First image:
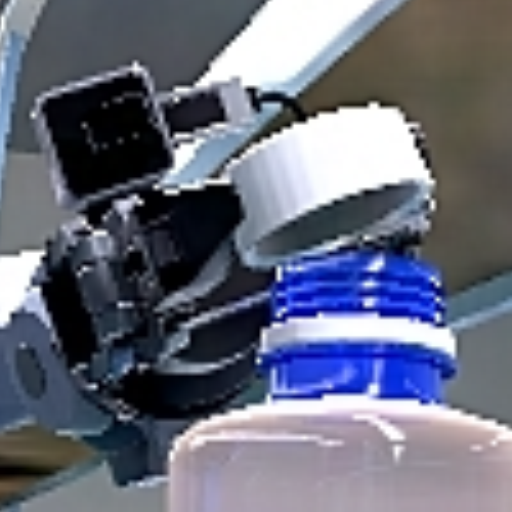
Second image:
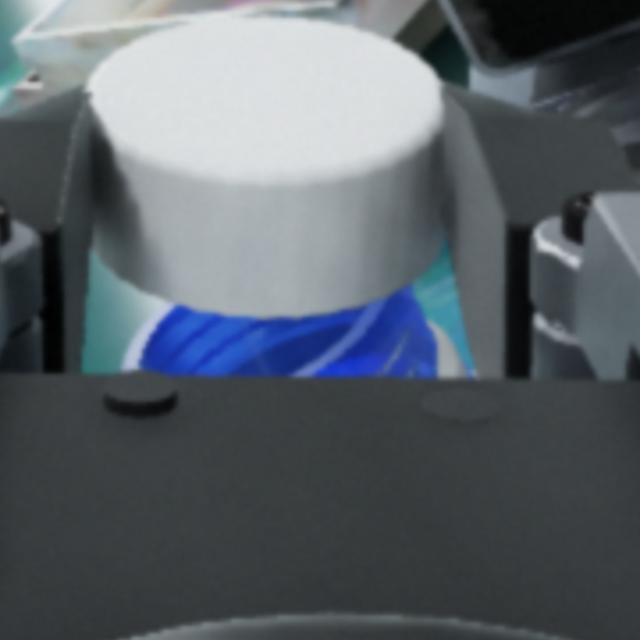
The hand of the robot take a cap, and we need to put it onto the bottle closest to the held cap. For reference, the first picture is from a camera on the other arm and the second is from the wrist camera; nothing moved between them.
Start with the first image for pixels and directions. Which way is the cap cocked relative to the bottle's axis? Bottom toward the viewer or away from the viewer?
Away

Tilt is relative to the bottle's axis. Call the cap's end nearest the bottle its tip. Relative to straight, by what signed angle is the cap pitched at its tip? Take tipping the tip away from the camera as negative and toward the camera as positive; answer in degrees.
-4°
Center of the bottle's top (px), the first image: [358, 274]
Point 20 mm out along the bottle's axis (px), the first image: [361, 172]
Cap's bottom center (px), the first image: [338, 225]
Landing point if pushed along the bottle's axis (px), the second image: [296, 287]
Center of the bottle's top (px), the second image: [255, 320]
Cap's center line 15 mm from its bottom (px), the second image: [265, 89]
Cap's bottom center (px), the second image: [264, 222]

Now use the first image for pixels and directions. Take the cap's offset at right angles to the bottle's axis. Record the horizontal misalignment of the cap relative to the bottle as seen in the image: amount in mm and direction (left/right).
3.9 mm left

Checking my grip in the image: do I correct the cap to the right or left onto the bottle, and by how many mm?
Right, 3.9 mm
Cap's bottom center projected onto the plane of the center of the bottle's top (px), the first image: [337, 267]
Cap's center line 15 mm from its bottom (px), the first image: [307, 152]

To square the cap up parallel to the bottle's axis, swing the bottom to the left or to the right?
Left

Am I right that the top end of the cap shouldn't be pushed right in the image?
No
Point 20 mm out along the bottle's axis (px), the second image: [174, 157]

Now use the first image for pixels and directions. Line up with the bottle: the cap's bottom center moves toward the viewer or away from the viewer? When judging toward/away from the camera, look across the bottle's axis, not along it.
Away

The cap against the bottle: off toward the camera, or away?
toward the camera
